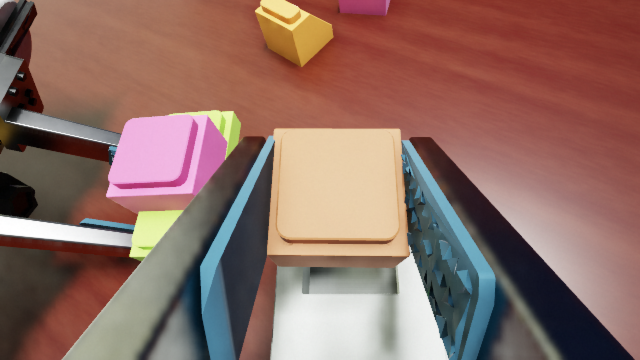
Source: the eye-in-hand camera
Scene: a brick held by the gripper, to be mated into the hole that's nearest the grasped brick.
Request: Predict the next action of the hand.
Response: Tilt the brick's top 6° left and 7° to the far side, pivoting on its lower end. Then slide it straight in.
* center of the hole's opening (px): (349, 246)
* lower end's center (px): (335, 210)
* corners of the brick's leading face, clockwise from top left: (283, 159), (388, 160), (395, 268), (277, 266)
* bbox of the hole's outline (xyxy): [301, 201, 399, 294]
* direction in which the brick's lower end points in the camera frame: [0.03, 0.36, 0.93]
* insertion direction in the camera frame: [0.16, 0.44, 0.88]
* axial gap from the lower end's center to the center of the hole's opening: 36.9 mm
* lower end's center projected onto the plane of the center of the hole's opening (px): (346, 245)
